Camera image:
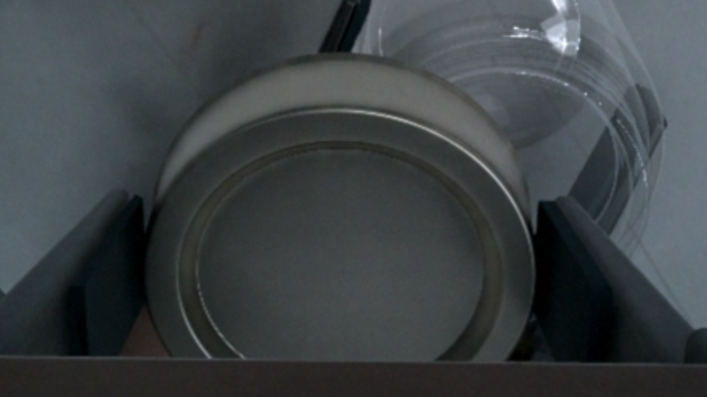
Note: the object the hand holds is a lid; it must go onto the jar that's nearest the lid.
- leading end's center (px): (342, 228)
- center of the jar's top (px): (502, 205)
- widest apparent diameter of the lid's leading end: 377 px
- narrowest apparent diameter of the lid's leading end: 324 px
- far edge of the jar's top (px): (493, 326)
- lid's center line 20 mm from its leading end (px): (340, 286)
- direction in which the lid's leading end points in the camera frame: [-0.01, -0.45, 0.89]
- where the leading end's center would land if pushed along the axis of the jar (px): (347, 196)
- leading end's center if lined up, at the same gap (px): (505, 238)

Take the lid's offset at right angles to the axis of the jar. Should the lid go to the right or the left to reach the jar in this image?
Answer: The right

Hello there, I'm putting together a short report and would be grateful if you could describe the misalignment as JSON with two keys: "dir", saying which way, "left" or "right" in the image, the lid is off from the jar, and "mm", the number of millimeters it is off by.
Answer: {"dir": "left", "mm": 32}

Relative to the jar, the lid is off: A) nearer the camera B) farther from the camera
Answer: A

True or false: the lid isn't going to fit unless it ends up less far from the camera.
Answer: False
